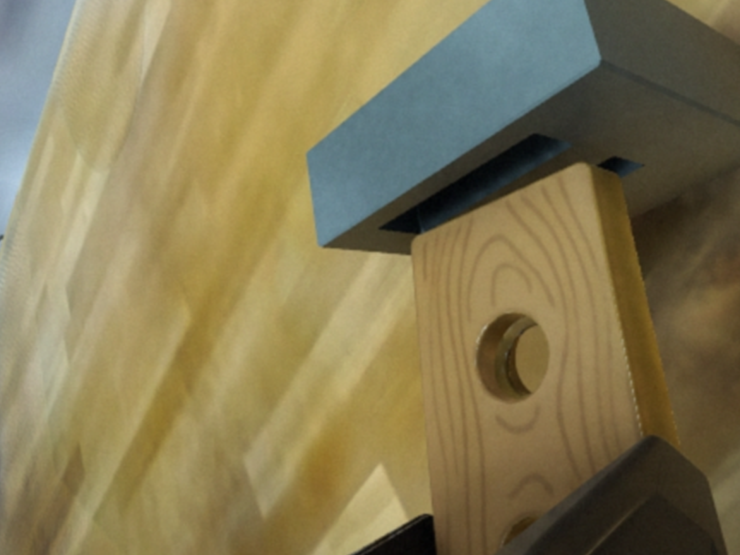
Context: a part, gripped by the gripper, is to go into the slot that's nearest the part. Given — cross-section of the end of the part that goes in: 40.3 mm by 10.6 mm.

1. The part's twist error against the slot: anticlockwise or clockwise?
The twist error is clockwise.
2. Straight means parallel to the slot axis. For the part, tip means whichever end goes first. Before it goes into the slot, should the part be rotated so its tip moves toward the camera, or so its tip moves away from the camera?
It should be rotated so its tip moves toward the camera.
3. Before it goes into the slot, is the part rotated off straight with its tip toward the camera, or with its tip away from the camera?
It's rotated with its tip away from the camera.
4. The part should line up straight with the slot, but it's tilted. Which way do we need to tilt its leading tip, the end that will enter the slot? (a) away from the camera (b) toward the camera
b
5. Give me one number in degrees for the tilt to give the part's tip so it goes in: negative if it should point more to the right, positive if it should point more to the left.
+3.9°
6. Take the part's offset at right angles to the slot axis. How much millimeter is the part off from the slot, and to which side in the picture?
5.8 mm to the right
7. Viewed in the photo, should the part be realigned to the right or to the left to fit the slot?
Left
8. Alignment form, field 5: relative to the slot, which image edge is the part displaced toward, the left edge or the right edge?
Right edge
